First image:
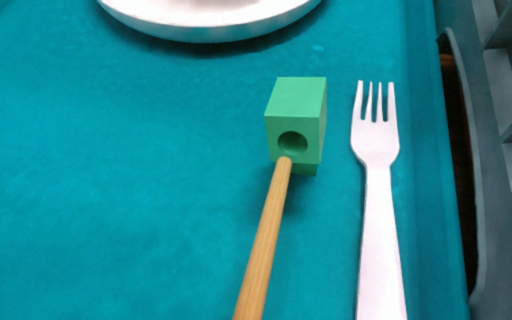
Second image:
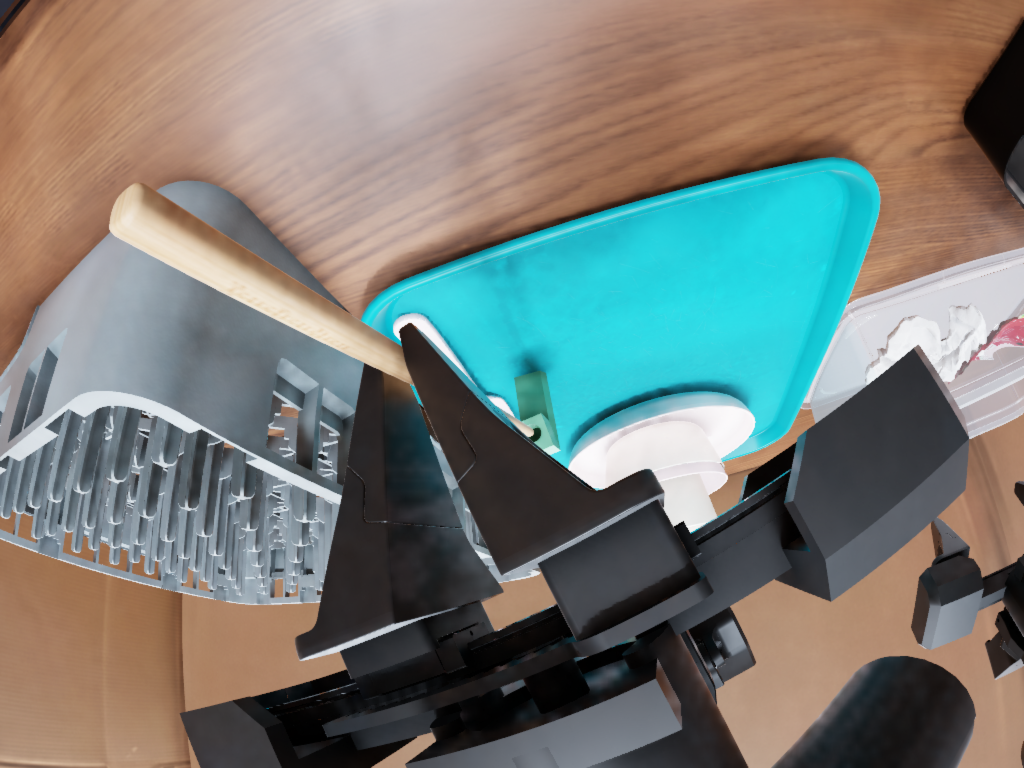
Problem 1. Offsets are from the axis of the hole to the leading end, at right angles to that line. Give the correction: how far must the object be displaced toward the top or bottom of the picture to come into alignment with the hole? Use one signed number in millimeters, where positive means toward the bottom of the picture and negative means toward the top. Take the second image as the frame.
-1 mm

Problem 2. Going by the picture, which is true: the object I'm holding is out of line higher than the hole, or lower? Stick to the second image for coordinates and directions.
lower

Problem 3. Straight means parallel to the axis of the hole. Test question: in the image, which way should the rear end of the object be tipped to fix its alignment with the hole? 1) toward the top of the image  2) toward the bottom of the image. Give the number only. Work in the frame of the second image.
1

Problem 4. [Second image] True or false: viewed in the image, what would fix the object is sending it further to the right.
False
